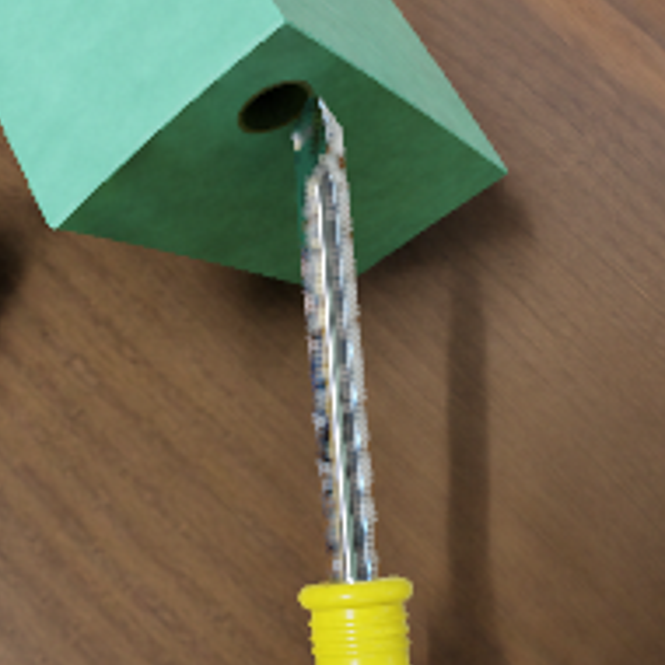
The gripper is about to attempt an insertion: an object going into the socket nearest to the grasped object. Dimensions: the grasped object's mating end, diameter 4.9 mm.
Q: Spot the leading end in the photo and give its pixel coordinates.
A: x=315, y=97
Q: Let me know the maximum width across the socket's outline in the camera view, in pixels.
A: 72 px
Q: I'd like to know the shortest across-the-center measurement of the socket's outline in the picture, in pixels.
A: 37 px
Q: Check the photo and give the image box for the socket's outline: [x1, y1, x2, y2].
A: [242, 83, 308, 129]
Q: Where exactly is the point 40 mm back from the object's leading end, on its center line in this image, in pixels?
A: x=349, y=500
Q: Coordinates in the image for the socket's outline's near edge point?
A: x=264, y=91
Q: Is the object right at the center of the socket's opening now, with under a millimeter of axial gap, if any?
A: Yes
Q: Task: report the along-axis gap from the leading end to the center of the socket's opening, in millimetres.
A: 0.6 mm
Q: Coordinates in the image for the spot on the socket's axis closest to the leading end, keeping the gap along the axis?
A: x=278, y=111
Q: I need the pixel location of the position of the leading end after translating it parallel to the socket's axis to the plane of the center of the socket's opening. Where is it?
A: x=312, y=93
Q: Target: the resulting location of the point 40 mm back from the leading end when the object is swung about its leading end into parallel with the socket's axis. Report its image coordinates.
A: x=518, y=443
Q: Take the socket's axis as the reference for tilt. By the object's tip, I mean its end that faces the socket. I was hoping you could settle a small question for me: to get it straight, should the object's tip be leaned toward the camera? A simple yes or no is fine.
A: No
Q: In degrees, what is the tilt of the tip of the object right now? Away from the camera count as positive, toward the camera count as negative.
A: -6°
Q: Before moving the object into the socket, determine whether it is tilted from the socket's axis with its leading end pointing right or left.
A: Right
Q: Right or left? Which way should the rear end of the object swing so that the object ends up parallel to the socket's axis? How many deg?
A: Right, 23°
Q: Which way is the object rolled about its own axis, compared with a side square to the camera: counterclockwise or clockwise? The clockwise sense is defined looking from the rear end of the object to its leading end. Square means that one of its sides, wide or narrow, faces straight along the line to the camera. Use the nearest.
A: Counterclockwise
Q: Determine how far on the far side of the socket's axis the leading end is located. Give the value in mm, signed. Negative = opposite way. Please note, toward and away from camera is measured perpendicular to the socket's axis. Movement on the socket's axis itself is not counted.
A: 1.1
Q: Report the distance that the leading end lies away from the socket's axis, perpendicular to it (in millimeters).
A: 3.8 mm
